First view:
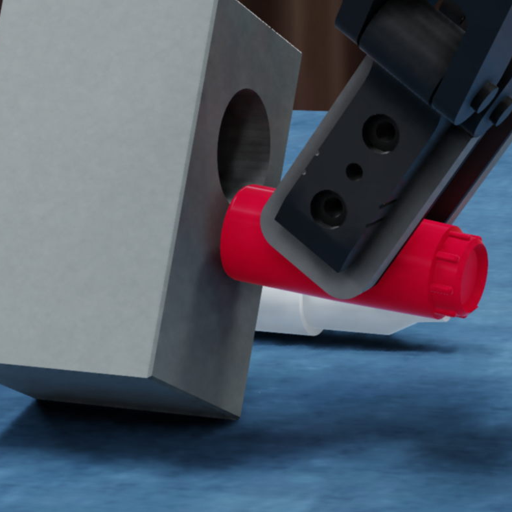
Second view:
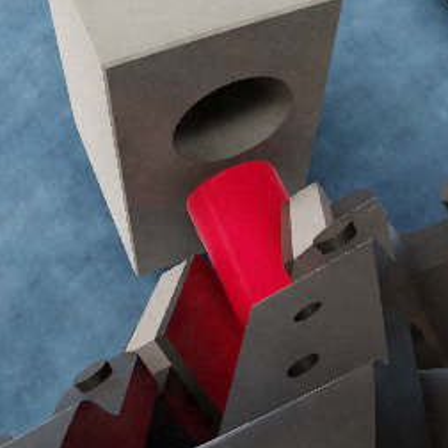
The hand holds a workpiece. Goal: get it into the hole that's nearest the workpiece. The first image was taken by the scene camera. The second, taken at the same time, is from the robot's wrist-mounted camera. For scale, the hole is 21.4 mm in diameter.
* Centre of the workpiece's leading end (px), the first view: (242, 231)
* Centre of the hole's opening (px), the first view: (244, 149)
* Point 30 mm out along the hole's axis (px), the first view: (401, 158)
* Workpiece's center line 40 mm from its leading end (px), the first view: (453, 274)
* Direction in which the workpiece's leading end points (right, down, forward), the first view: [-0.89, -0.19, 0.41]
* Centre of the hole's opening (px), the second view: (233, 121)
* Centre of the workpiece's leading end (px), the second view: (229, 186)
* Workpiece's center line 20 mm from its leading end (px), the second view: (278, 286)
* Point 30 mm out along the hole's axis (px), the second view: (314, 277)
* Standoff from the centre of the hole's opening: 3.1 mm
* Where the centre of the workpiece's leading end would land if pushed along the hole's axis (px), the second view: (223, 173)
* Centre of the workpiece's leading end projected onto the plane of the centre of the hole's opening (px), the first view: (226, 230)
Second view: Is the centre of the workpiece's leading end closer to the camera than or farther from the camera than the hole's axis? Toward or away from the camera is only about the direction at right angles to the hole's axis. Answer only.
Farther
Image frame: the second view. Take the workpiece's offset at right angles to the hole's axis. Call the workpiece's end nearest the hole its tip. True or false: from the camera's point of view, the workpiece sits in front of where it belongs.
False
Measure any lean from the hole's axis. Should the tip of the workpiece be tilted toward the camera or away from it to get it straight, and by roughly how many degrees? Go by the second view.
Away from the camera, 6.5°
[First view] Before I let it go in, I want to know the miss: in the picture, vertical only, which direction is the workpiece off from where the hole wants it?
Down
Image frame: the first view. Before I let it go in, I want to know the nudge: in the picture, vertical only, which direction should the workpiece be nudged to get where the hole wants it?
Up
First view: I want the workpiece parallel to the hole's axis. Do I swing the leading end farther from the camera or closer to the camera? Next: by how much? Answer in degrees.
Farther, 0.1°
